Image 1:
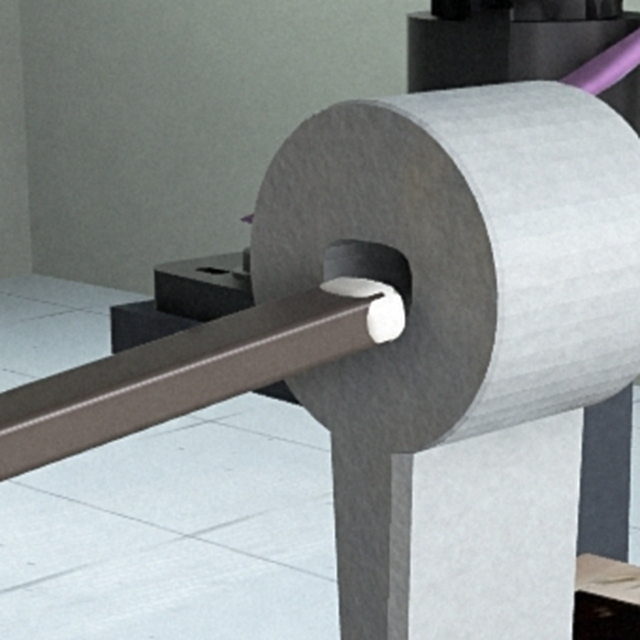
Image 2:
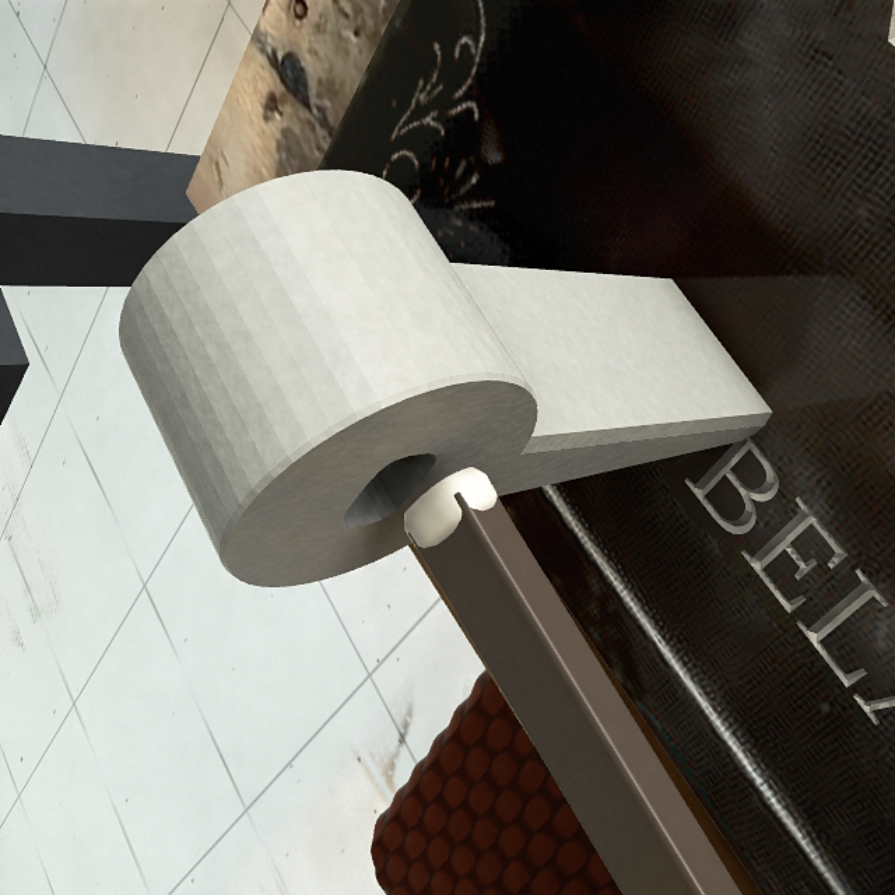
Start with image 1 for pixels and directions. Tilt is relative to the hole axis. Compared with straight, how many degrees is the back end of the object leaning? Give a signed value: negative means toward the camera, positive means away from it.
+9°
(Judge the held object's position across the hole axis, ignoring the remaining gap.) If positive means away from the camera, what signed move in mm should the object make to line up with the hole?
+3.9 mm
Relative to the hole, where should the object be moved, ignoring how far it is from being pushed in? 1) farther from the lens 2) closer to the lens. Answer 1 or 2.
1
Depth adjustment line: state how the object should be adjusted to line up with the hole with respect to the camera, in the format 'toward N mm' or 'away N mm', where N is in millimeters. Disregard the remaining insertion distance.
away 3.9 mm
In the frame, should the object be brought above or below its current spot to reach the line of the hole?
Above
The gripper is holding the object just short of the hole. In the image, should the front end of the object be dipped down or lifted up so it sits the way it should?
down
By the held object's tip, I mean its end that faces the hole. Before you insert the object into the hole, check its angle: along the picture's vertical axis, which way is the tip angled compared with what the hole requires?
Up
